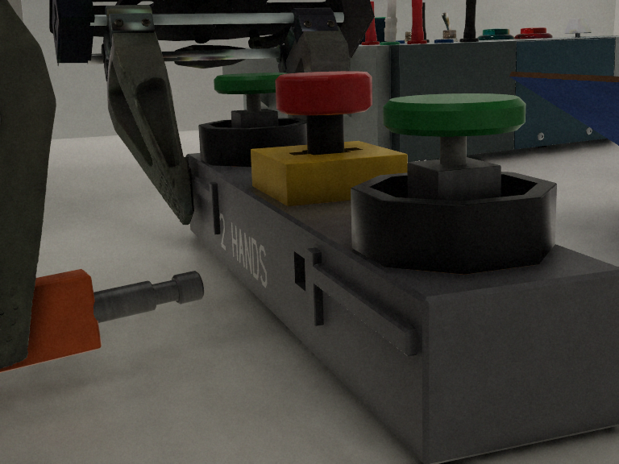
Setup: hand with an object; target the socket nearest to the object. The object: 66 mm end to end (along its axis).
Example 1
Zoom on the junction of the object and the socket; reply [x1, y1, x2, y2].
[0, 114, 350, 464]
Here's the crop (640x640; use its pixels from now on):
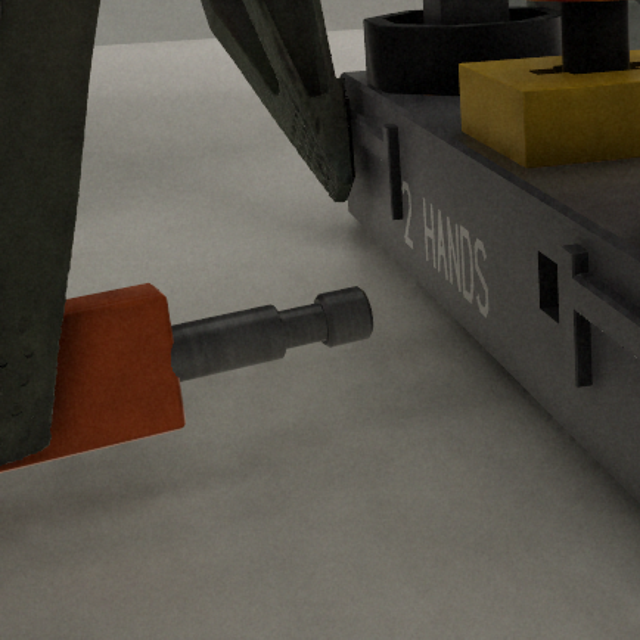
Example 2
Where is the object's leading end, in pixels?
x=365, y=312
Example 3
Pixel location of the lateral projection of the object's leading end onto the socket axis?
x=364, y=311
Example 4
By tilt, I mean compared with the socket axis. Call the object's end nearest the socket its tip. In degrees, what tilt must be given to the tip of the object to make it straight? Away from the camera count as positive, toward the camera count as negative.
-7°
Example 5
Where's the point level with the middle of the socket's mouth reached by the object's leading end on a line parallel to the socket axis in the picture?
x=549, y=287
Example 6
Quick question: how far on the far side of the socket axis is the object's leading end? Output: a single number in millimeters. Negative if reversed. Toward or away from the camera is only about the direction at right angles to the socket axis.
-0.4
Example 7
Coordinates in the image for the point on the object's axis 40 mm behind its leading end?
x=87, y=373
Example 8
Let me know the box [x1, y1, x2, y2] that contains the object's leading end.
[355, 285, 374, 338]
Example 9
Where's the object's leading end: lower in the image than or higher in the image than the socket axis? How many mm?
lower, 0.1 mm
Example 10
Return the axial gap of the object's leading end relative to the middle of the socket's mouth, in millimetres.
28.6 mm
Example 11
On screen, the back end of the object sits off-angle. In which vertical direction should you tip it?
Up
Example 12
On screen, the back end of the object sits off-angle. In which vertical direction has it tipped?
Down
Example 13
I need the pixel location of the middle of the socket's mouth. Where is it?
x=548, y=286
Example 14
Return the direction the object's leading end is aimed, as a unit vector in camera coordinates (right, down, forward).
[0.89, -0.18, 0.42]
